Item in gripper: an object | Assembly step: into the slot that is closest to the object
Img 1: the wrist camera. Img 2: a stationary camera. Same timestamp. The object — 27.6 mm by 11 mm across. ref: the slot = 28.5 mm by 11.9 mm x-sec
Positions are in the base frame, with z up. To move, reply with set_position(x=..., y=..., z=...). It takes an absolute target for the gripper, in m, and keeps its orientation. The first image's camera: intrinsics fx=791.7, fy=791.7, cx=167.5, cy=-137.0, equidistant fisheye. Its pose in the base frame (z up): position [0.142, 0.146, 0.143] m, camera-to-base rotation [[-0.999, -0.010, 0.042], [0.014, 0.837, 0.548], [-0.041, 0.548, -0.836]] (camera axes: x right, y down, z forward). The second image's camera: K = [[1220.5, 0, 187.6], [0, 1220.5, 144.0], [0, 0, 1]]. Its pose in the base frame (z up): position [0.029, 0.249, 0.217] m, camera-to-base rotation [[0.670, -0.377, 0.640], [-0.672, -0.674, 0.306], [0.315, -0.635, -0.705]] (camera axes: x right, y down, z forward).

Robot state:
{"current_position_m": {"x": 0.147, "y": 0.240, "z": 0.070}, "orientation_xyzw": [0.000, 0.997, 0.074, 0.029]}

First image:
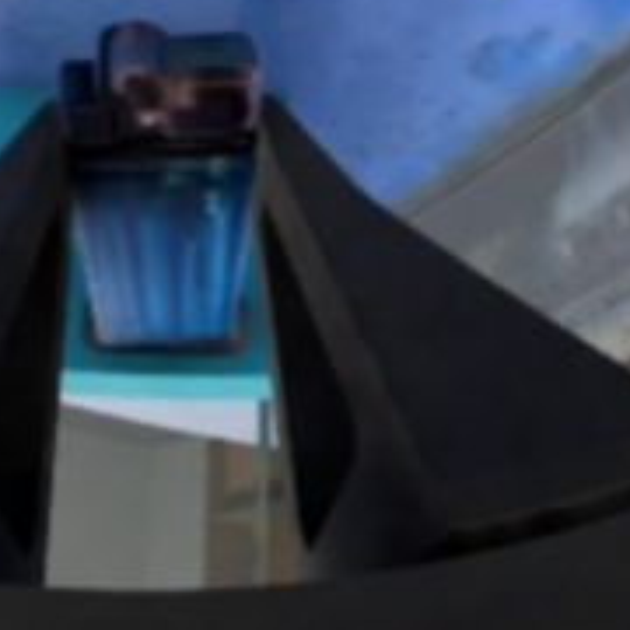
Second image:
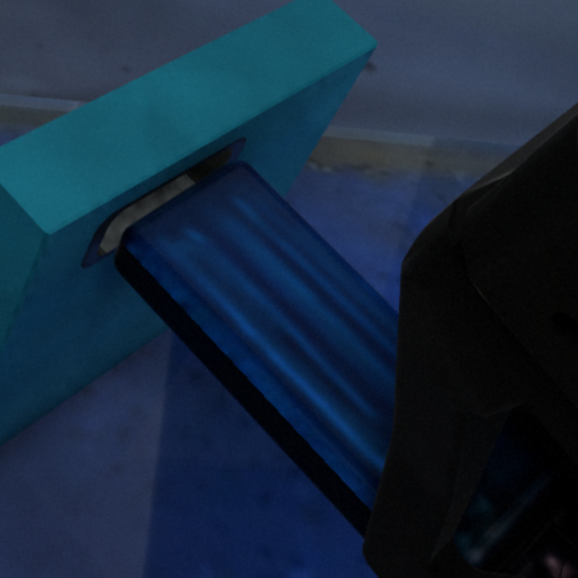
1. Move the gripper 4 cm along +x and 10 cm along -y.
set_position(x=0.187, y=0.140, z=0.070)
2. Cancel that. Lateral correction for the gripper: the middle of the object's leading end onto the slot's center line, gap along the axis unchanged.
set_position(x=0.147, y=0.240, z=0.070)
